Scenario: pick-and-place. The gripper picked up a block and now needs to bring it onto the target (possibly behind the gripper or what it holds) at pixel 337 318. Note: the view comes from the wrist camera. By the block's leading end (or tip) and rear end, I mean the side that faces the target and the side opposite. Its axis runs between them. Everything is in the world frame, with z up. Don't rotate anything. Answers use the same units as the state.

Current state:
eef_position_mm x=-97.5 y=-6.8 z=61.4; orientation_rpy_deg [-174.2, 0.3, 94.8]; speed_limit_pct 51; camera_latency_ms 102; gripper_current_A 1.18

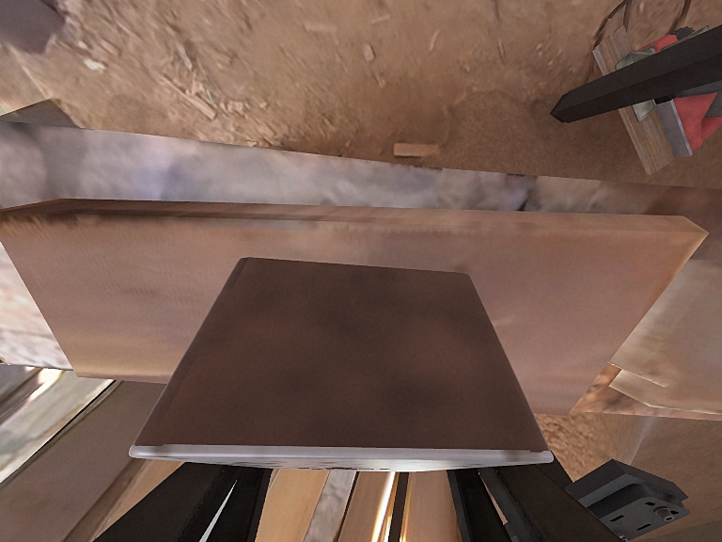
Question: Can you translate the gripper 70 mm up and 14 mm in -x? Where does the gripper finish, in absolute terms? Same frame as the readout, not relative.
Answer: x=-111.5 y=-6.8 z=131.4

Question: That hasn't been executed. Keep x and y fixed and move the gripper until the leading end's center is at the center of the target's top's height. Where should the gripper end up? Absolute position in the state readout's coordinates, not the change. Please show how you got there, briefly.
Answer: Now at x=-97.5 y=-6.8 z=61.4
Move by x=0.0 y=0.0 z=-34.7
x: -97.5 + 0.0 = -97.5
y: -6.8 + 0.0 = -6.8
z: 61.4 - 34.7 = 26.7
Answer: x=-97.5 y=-6.8 z=26.7

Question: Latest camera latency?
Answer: 102 ms
